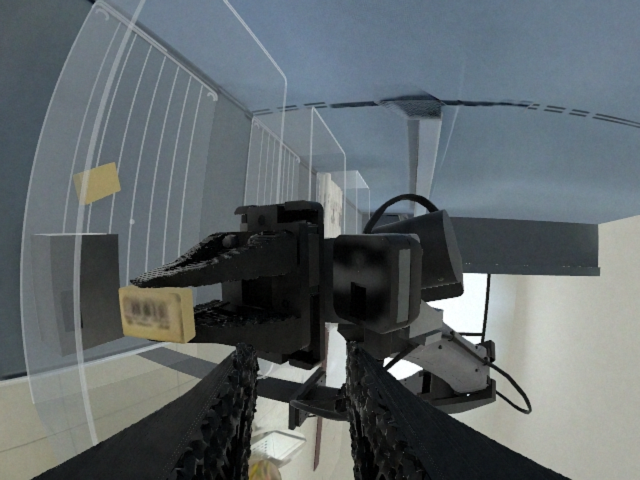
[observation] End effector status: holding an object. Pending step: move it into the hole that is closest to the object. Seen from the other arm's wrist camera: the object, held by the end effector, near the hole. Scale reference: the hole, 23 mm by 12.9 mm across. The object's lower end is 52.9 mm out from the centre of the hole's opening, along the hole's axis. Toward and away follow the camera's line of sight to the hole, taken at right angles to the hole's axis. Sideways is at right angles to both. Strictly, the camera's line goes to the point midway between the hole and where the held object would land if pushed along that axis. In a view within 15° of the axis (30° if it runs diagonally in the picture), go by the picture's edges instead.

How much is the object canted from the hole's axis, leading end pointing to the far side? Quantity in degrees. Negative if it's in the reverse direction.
-13

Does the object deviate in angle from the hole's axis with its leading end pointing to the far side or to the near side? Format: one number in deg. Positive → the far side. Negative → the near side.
-13

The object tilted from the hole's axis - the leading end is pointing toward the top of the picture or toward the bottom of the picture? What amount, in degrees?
Down, 9°

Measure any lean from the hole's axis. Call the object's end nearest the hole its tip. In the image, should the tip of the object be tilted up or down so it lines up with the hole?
up

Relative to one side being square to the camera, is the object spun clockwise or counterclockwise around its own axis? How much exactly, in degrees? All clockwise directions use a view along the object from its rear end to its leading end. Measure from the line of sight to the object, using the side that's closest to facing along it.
Counterclockwise, 17°
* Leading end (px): [127, 309]
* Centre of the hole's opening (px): [71, 310]
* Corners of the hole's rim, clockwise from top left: [60, 291], [79, 288], [83, 328], [65, 332]
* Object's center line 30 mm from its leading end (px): [184, 315]
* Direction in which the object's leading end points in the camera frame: [-1.00, 0.00, 0.04]
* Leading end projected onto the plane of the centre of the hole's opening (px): [74, 291]
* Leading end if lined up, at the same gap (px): [123, 333]
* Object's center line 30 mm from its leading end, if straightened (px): [173, 323]
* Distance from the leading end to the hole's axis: 11 mm
